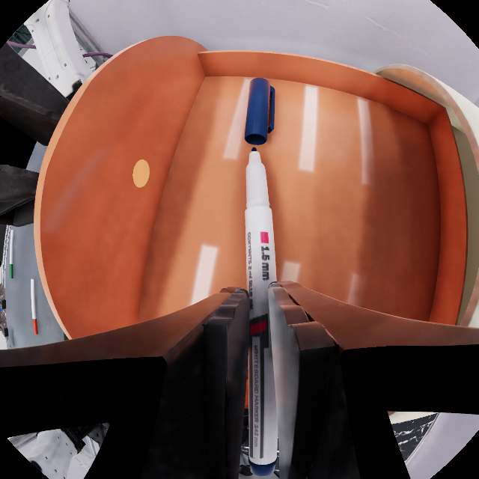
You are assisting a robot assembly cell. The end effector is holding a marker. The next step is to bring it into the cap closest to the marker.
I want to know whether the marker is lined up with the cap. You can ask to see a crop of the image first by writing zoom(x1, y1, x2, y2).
zoom(220, 90, 330, 200)
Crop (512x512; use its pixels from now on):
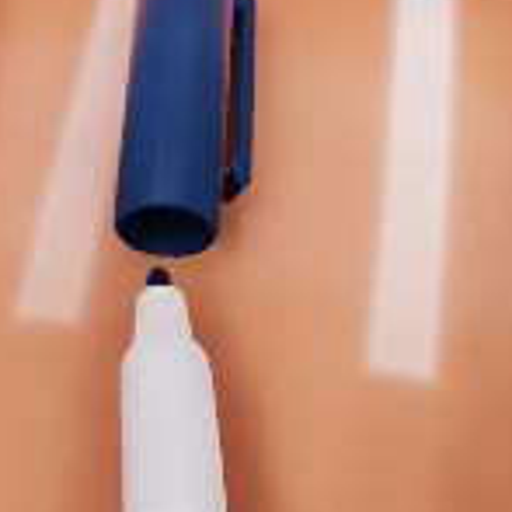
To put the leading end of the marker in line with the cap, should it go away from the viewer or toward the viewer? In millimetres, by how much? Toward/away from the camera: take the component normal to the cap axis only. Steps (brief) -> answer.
Leading end at (157, 268), cap at (165, 232)
Gap along the axis ≈ 7.3 mm
Pushed straight in, it lands at (163, 207)
Its miss has a component of 24.7 px toward the viewer
Scale that way ≈ 5.25 px/mm
Offset = 24.7 / 5.25 = 4.7 mm
Answer: Away, 4.7 mm
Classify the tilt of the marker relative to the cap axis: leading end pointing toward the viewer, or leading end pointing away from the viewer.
Away
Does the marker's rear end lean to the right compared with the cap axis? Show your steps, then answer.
Leading end at (157, 268)
20 mm back along its center line: (169, 434)
If it were straight, that would be at (139, 459)
The difference has a component of 27.1 px to the right
At about 11.49 px/mm, that's 27.1 / 11.49 = 2.4 mm
Its rear end leans asin(2.4 / 20) = 7° that way, so its leading end points to the left
Answer: Yes
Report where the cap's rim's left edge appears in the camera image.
(118, 228)
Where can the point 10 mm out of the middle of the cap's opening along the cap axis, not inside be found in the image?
(158, 314)
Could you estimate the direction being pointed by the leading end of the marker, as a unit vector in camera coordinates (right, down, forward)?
[-0.01, -0.94, 0.34]
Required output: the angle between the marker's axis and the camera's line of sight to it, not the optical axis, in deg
46 deg
